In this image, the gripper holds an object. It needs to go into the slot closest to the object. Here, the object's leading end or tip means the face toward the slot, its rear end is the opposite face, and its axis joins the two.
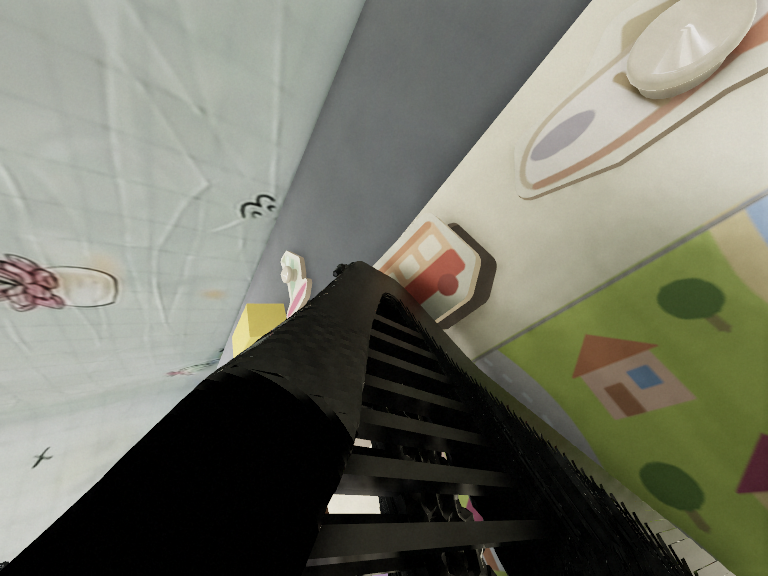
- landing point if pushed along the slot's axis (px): [411, 306]

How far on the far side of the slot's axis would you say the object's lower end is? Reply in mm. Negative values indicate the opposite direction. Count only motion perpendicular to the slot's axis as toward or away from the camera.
0.5
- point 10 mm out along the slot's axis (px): [392, 307]
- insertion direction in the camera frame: [0.74, 0.05, 0.67]
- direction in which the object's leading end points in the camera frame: [0.64, 0.07, 0.76]

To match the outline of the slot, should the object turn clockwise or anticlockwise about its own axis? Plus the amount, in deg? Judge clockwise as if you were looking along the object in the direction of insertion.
1° clockwise

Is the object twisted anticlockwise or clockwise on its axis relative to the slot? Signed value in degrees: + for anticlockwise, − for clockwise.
1
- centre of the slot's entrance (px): [412, 306]
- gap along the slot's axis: 10.5 mm

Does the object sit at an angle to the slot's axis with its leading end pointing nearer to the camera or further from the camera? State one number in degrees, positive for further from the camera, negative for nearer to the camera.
8
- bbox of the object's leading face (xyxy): [330, 220, 478, 373]

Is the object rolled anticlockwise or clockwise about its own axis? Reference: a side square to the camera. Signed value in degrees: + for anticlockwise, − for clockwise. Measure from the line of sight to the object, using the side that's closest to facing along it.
35
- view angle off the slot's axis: 41°
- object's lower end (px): [390, 306]
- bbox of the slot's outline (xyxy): [360, 222, 495, 368]
